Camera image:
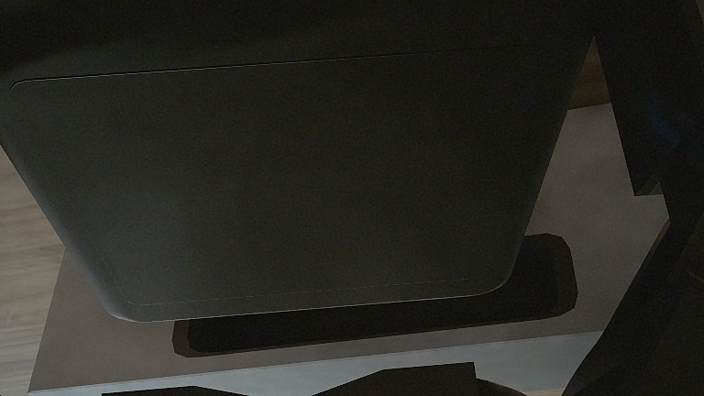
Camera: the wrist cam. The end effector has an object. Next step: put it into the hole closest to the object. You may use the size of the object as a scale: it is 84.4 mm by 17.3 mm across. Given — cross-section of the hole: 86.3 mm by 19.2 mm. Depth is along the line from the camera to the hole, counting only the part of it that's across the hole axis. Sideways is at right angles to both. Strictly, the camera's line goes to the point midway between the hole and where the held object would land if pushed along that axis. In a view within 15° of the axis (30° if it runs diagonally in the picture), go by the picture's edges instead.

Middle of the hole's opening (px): x=362, y=297
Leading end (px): x=309, y=281
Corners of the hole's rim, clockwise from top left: x=194, y=283, x=549, y=235, x=562, y=313, x=184, y=355
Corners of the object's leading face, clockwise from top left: x=135, y=264, x=477, y=238, x=489, y=297, x=130, y=327
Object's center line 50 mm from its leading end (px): x=293, y=138
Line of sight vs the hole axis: 31°
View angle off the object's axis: 28°
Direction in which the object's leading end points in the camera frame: [0.01, 0.55, 0.83]
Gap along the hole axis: 13.0 mm
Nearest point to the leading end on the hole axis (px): x=347, y=269
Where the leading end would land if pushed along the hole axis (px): x=327, y=308
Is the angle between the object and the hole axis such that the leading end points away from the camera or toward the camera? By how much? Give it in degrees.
Away, 9°
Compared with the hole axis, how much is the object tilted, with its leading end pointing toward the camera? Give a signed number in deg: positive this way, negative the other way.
-9
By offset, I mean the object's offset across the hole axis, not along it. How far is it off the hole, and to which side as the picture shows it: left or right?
8.3 mm to the left
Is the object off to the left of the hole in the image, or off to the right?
It's off to the left.
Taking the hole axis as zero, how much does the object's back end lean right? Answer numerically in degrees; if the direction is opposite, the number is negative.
12
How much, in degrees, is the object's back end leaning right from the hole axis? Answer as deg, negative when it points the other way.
12
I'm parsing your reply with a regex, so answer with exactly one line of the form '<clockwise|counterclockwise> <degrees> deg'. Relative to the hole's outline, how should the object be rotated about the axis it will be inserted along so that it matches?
clockwise 5 deg
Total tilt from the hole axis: 15°
